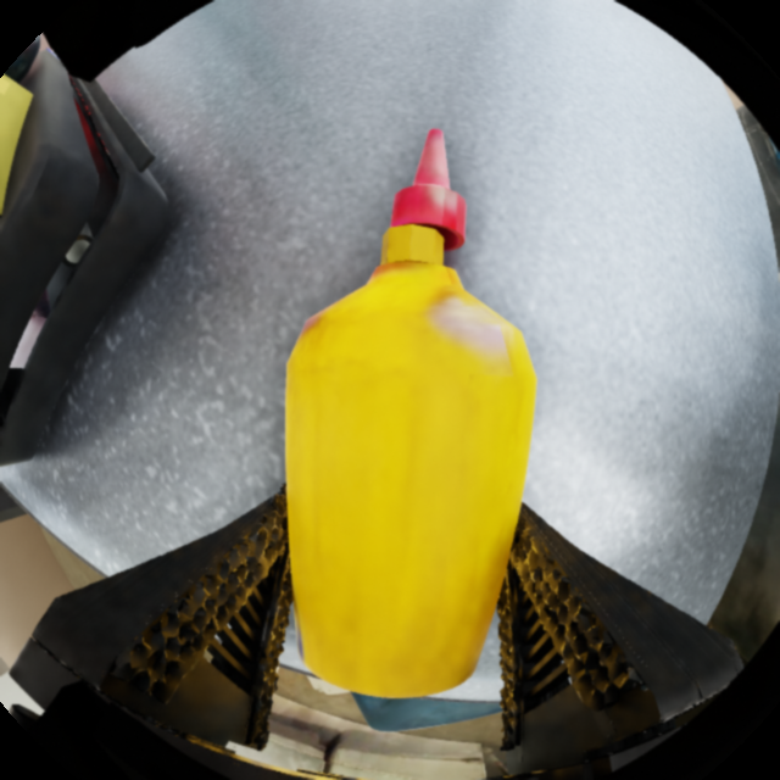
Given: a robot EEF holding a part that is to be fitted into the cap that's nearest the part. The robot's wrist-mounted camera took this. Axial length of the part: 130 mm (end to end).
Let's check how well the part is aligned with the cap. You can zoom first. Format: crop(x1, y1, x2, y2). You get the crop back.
crop(230, 100, 550, 420)
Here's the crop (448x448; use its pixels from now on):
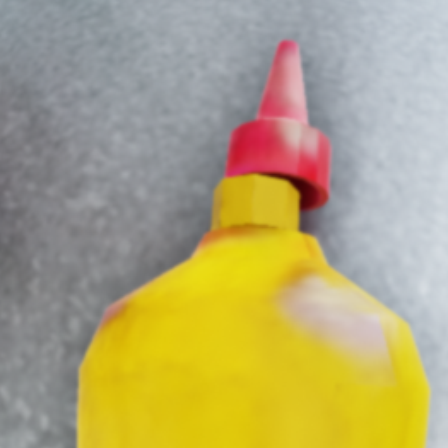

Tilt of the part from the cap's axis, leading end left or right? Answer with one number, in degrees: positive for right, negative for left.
-3

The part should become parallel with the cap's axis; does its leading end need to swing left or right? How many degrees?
right, 3 degrees

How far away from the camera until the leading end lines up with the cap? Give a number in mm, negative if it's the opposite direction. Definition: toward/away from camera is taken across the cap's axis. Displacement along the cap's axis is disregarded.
+2.9

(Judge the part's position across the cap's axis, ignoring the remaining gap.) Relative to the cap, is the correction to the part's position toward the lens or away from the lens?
Away from the lens

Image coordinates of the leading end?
[256, 191]

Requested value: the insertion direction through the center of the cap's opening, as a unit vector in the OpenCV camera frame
[0.13, -0.99, -0.03]

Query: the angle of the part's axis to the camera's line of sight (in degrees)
67 degrees

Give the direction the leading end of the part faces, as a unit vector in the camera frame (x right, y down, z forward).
[0.07, -1.00, -0.05]

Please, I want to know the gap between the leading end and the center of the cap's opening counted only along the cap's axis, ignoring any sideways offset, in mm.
1.4 mm

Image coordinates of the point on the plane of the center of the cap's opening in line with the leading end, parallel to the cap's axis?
[257, 184]

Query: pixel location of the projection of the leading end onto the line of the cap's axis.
[275, 199]
